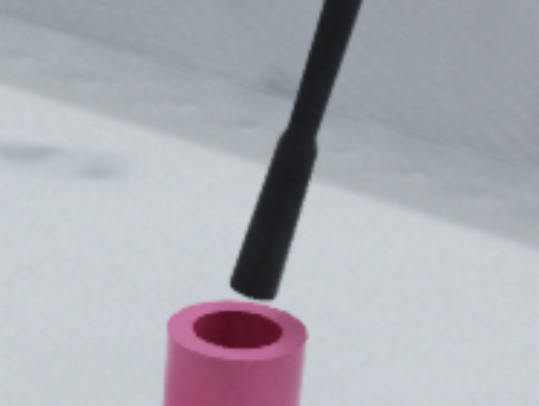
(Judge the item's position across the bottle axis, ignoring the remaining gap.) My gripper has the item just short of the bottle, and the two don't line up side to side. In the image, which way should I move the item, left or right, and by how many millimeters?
Left, 1 mm
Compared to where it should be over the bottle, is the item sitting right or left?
right
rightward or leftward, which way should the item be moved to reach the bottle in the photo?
leftward
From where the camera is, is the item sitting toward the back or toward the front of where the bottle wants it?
back
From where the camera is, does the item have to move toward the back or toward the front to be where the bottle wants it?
front
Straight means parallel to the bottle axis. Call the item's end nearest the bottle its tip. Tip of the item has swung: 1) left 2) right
1
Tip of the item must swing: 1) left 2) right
2
